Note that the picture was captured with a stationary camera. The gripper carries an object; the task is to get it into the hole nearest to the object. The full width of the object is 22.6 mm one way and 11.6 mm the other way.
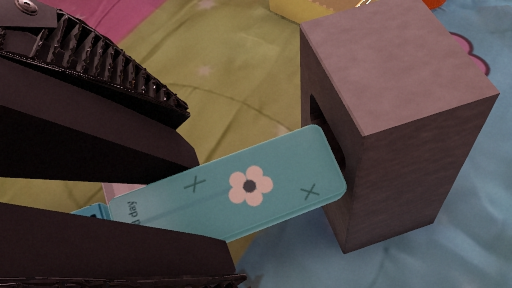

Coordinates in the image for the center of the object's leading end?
(332,159)

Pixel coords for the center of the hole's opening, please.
(326,138)

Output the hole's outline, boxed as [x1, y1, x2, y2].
[309, 88, 346, 188]

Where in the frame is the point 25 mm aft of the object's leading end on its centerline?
(253,189)

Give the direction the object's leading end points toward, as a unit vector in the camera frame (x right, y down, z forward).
[0.93, -0.34, 0.10]

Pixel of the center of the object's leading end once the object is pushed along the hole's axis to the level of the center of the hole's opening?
(337,157)

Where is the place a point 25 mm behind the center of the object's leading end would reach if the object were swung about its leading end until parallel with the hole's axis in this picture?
(251,185)

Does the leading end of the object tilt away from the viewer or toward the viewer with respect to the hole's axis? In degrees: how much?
Toward, 1°

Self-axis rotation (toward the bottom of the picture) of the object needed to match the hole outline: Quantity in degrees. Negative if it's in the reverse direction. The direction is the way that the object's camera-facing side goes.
-19

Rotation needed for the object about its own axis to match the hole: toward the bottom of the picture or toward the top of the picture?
Up

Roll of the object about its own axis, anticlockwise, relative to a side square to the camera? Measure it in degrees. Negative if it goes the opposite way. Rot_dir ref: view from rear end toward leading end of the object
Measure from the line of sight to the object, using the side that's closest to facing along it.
+11

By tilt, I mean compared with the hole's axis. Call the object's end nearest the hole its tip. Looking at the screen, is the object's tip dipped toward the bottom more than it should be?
No

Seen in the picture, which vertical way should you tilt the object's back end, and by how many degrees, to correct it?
Up, 3°

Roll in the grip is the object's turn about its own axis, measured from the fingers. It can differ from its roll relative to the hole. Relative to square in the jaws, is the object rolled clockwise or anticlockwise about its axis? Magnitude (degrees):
Clockwise, 15°

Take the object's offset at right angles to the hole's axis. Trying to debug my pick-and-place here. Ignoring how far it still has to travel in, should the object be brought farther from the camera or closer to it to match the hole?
Farther

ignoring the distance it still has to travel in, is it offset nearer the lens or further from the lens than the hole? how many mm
nearer the lens, 5.5 mm
